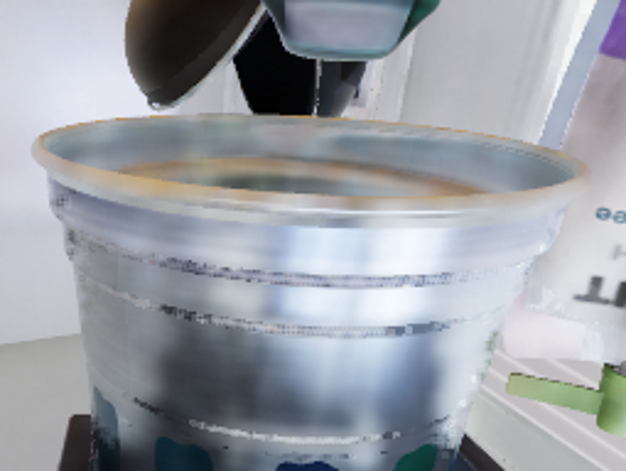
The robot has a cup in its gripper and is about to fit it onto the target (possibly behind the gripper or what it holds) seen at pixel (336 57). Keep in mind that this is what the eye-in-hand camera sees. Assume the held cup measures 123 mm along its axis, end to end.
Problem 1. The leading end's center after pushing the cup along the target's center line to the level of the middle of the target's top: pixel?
(306, 55)

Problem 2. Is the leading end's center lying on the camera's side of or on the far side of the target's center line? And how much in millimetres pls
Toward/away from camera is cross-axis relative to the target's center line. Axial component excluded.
Can't tell exactly from this view: probably between 12.0 mm to the camera's side and 7.0 mm to the far side. A closer look or another angle would help.

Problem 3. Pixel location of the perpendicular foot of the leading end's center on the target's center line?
(323, 144)

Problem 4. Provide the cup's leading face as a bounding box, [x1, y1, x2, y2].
[32, 112, 595, 198]

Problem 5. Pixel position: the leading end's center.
(296, 140)

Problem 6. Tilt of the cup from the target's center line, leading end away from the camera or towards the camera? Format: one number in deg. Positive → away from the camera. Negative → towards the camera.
3

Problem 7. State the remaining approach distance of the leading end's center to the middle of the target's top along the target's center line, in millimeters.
14.5 mm

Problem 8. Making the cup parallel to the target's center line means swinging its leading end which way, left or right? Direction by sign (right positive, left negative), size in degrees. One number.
1

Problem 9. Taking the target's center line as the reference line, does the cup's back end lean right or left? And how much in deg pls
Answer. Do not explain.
1 deg right
